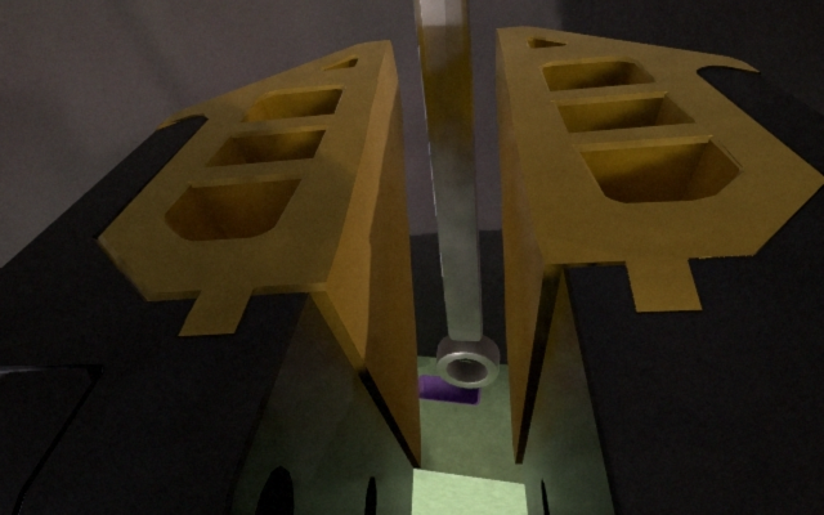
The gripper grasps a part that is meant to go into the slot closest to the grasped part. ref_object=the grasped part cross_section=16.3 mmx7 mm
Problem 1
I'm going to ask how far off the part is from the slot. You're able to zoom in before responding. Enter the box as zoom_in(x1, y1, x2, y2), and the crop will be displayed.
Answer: zoom_in(270, 180, 600, 510)
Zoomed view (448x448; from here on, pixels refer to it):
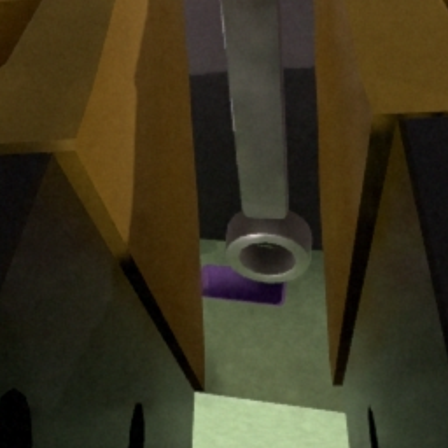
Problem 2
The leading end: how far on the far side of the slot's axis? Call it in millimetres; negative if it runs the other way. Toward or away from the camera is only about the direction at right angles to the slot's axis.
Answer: -3
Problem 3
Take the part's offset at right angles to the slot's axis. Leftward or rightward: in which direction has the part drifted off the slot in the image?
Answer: Rightward
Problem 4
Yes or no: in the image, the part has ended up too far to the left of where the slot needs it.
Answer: No
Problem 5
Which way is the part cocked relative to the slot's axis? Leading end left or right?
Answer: right
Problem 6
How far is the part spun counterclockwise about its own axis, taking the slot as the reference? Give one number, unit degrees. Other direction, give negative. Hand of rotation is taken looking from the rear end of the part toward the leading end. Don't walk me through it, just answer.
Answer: 2
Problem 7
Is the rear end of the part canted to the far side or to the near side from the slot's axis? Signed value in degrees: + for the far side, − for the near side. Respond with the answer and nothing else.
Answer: -1
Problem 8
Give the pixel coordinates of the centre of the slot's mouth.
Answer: (242, 284)
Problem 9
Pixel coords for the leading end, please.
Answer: (269, 269)
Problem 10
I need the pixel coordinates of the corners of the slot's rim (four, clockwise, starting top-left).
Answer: (205, 265), (284, 273), (281, 305), (199, 295)
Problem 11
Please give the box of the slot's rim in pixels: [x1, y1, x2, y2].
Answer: [199, 265, 284, 305]
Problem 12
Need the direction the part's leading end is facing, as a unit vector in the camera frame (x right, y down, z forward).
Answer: [0.11, 0.72, 0.68]
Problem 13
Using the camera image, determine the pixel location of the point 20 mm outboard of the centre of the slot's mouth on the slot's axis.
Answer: (238, 225)
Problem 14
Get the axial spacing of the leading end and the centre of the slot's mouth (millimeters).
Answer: 10 mm
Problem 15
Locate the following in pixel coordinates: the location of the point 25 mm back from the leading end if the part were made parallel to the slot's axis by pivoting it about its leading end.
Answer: (268, 185)
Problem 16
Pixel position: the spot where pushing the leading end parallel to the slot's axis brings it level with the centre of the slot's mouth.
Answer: (270, 298)
